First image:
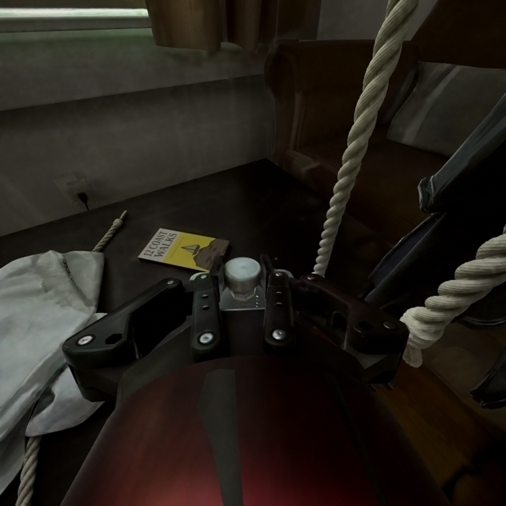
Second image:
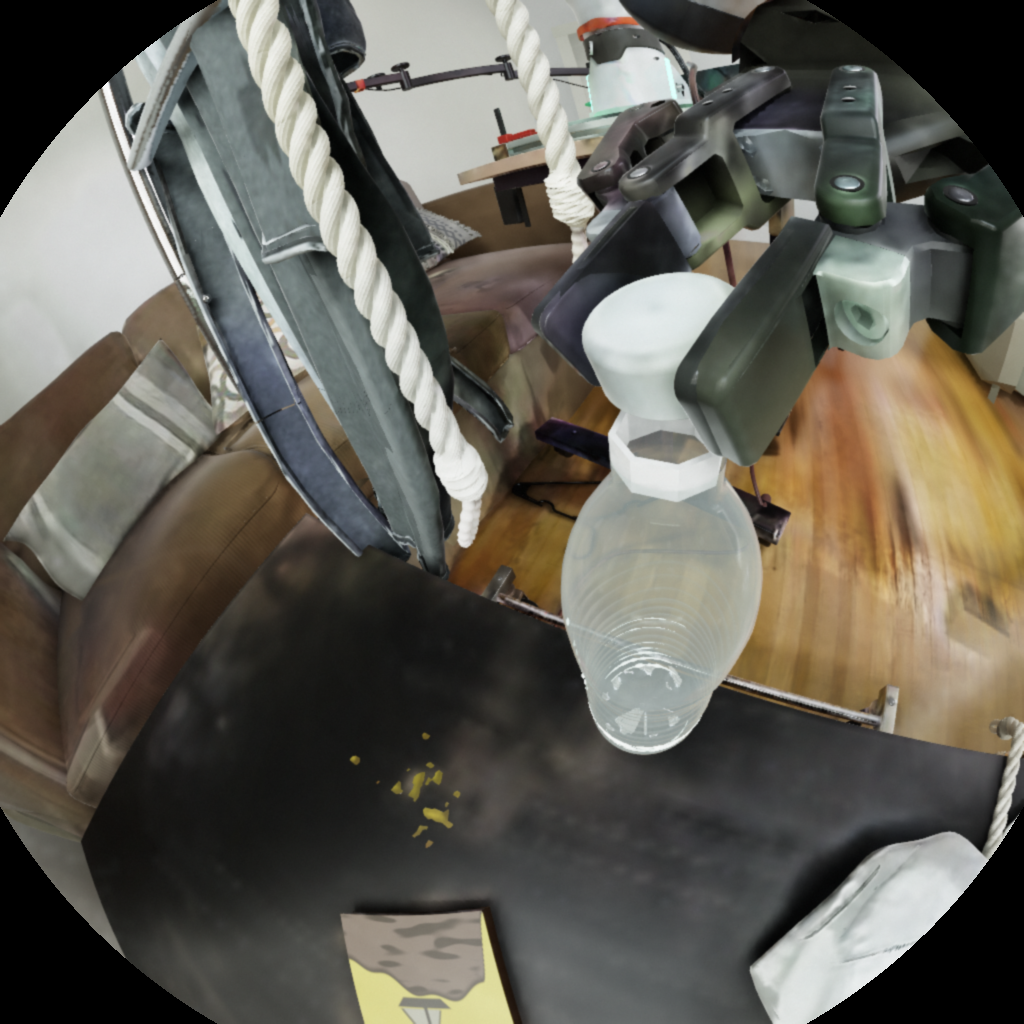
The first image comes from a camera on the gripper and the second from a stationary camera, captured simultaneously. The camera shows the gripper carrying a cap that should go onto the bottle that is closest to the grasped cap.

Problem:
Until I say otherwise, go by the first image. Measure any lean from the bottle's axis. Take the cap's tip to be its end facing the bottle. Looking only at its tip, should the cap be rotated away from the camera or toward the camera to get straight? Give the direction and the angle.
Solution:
Away from the camera, 16°
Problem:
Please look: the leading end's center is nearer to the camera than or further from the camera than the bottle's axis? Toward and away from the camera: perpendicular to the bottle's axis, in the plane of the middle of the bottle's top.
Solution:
Nearer
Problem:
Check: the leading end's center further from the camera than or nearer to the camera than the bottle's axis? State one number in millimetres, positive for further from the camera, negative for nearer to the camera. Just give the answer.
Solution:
-3
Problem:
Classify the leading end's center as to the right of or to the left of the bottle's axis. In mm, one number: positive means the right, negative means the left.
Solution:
0
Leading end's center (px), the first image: (242, 278)
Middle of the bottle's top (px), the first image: (242, 284)
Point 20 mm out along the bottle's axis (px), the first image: (241, 270)
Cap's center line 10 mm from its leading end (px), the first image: (242, 269)
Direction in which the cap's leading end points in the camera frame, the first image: [0.01, 0.83, 0.56]
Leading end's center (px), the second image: (676, 363)
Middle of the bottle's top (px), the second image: (668, 428)
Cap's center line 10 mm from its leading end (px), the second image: (663, 319)
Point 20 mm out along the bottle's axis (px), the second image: (664, 335)
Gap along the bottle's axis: 13 mm
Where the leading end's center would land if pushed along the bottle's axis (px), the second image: (677, 421)
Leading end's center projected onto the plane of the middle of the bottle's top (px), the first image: (242, 287)
